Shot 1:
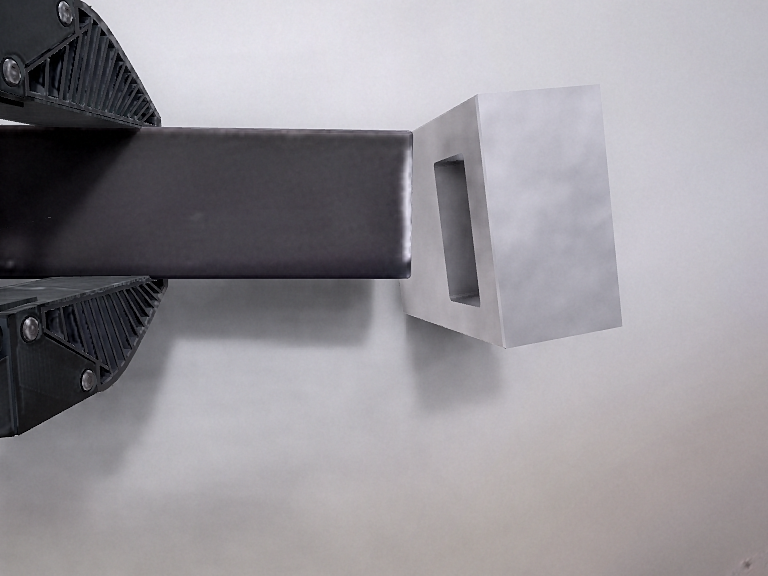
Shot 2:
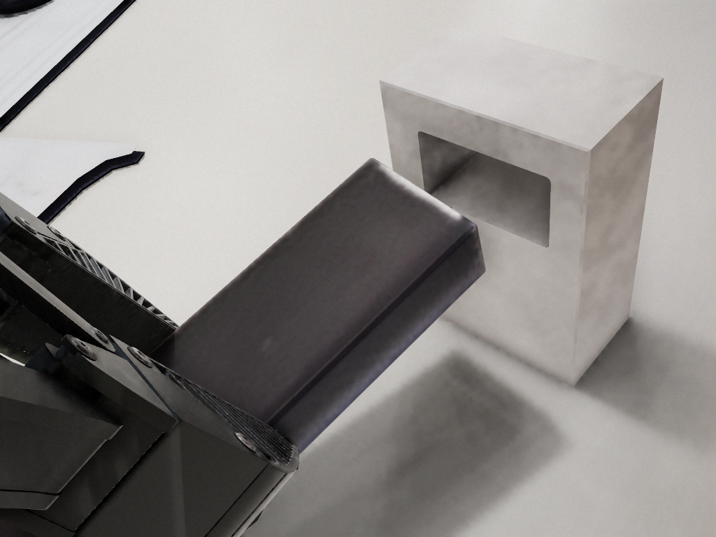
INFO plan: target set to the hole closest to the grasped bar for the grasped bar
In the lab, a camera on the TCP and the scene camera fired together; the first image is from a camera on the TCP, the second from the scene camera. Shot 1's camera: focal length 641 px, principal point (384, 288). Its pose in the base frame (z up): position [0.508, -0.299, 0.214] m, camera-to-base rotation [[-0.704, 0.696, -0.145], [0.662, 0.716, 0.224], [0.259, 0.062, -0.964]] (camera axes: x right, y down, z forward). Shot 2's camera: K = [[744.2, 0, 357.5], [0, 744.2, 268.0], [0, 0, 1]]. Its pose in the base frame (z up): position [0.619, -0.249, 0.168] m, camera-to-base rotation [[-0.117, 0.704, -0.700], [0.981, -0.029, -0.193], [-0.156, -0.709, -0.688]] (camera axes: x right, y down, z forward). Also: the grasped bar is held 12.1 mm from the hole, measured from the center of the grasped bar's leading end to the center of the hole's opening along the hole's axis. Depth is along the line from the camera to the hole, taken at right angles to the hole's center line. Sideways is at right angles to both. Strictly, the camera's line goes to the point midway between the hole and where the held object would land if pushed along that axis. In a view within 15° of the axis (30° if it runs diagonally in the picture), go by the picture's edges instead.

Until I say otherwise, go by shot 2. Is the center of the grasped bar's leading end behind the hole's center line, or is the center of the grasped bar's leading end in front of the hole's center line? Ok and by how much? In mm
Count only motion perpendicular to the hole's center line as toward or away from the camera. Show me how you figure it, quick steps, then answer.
Shot 2: leading end at (429, 212), hole at (481, 188)
Shot 1: leading end at (408, 205), hole at (455, 231)
Let g be the gap along the axis, d the offset away from shot 2's camera, and s the offset downward in shot 2
s ≈ -5.0 mm
In shot 2 it looks 15.1 mm out along the axis: 0.78 g + 0.62 d + 0.01 s = 15.1
In shot 1 it looks -9.7 mm across the axis (down is positive): -0.64 d + 0.77 s = -9.7
Solving: g = 12.2 mm, d = 9.1 mm
=> behind, 9.1 mm
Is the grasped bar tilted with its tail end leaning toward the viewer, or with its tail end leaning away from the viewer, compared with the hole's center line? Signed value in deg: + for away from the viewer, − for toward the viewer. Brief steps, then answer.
If it were straight, the grasped bar would be seen about 56° from end-on
It's seen about 70° from end-on
Its tail end leans 70 - 56 = 14° away from the viewer, so its leading end points toward the viewer
=> 14
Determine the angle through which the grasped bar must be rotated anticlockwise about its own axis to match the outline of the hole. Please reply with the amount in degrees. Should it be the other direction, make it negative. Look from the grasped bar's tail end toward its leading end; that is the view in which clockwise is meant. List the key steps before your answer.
Across its leading end, its midline runs from (379, 179) to (484, 248)
Matched to the hole, that would run from (381, 182) to (483, 245)
So it's rolled about 4° clockwise
=> 4
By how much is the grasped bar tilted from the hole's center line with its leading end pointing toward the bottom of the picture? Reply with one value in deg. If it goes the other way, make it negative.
-1
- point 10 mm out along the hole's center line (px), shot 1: (423, 236)
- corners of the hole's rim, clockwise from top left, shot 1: (433, 163), (462, 152), (481, 307), (449, 300)
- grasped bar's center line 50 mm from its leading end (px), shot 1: (236, 203)
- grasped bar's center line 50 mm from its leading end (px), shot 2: (299, 333)
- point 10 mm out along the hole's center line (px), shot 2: (460, 208)
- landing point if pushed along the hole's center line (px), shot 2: (455, 188)
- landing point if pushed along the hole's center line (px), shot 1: (447, 200)
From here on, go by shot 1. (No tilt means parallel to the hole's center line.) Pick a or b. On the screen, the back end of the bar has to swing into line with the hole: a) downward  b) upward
a
